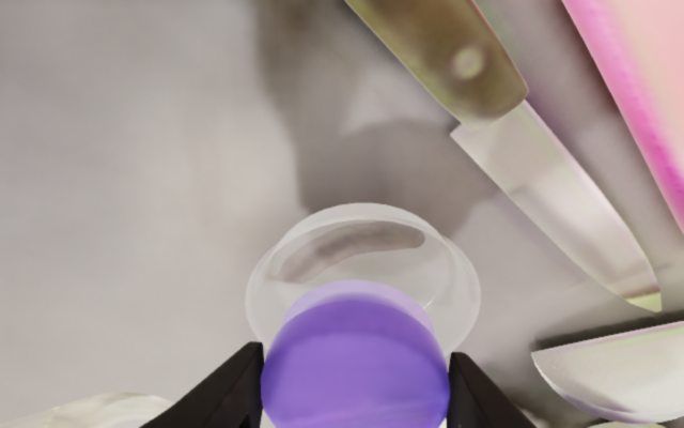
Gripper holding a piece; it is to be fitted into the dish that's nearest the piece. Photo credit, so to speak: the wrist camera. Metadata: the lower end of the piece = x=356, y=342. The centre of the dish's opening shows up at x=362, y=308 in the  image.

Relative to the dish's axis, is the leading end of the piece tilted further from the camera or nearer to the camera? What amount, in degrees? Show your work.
Leading end at x=356, y=342
10 mm back along its center line: x=355, y=373
If it were straight, that would be at x=358, y=377
The difference has a component of 4.0 px nearer to the camera
At about 2.8 px/mm, that's 4.0 / 2.8 = 1.4 mm
Its rear end leans asin(1.4 / 10) = 8° that way, so its leading end points further from the camera
So: 8° further
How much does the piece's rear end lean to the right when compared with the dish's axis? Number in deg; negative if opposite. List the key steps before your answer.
Leading end at x=356, y=342
10 mm back along its center line: x=355, y=373
If it were straight, that would be at x=358, y=377
The difference has a component of 2.7 px to the left
At about 4.43 px/mm, that's 2.7 / 4.43 = 0.6 mm
Its rear end leans asin(0.6 / 10) = 3° that way, so its leading end points to the right
So: -3
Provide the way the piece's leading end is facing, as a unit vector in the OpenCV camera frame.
[0.06, -0.47, 0.88]
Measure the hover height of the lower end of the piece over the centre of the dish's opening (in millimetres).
10.5
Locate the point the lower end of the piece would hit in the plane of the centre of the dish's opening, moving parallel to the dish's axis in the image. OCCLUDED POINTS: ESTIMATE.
x=355, y=311
